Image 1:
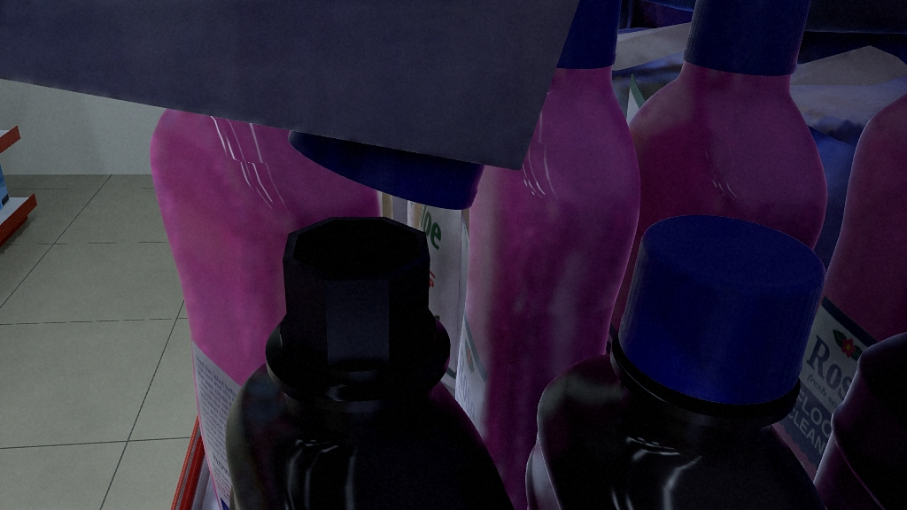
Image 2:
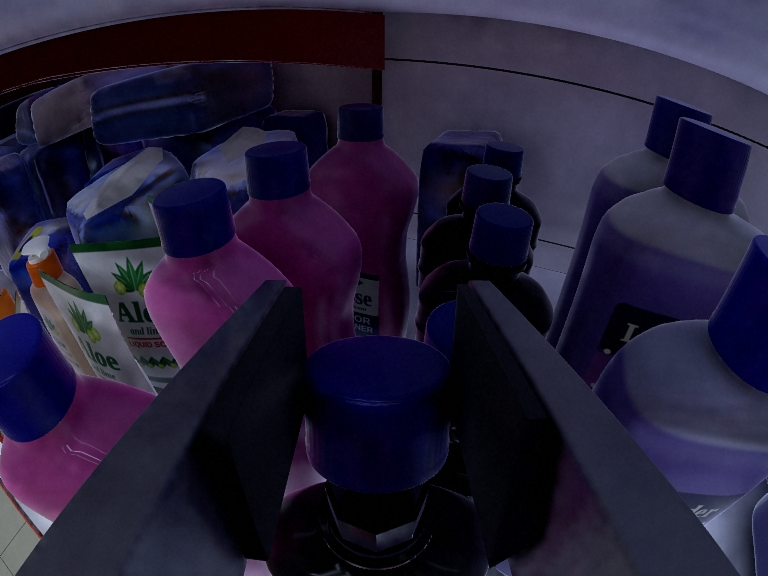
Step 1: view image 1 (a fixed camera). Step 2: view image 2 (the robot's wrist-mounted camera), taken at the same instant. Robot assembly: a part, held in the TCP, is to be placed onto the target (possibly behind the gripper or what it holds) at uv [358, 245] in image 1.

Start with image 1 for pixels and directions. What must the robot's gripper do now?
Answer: Swing the part's rear end 19° left and 9° closer to the camera, pivoting on its lower end. Move the part 0.004 m left and 0.002 m closer to the camera. Then slide it straight on.
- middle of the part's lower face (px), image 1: [381, 171]
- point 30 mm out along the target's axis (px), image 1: [355, 43]
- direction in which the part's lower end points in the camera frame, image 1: [-0.36, 0.90, 0.26]
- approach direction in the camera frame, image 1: [-0.05, 0.89, 0.46]
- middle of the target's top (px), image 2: [377, 485]
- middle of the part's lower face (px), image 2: [377, 445]
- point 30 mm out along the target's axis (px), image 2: [377, 407]
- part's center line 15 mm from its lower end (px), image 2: [377, 381]
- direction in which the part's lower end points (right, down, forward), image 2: [-0.01, 0.96, 0.27]
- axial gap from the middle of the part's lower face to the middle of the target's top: 0.012 m
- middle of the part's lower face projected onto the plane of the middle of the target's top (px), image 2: [377, 470]
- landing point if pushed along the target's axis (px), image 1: [381, 241]
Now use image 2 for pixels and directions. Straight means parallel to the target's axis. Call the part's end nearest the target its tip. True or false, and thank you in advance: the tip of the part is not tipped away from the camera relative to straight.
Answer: True
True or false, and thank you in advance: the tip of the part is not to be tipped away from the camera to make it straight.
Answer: False
